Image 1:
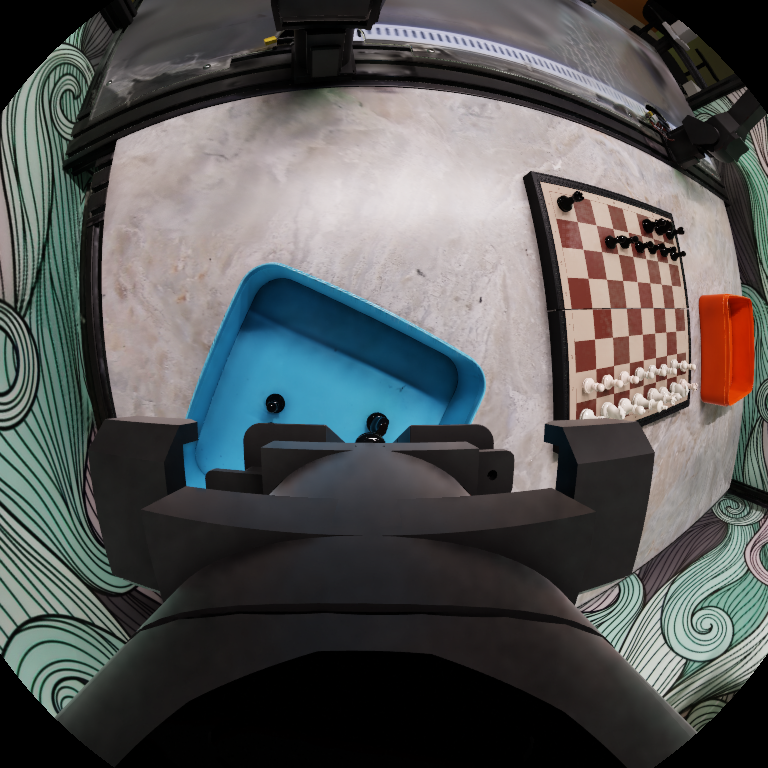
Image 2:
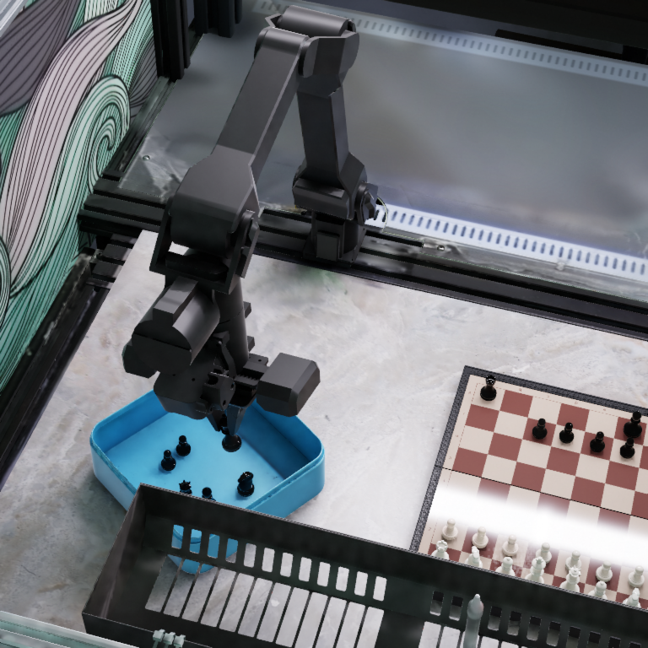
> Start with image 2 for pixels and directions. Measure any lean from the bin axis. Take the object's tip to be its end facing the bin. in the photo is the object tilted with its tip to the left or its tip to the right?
right

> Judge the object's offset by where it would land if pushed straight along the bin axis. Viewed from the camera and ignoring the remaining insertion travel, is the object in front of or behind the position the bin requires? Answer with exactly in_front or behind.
in_front

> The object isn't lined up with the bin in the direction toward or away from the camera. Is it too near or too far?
Too near

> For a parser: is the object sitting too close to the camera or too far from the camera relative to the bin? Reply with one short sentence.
It is too close to the camera.

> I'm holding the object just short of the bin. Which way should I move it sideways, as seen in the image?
Left.

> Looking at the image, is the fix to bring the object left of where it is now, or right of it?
The fix is to bring it left.

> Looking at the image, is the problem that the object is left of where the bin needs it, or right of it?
It's right of it.
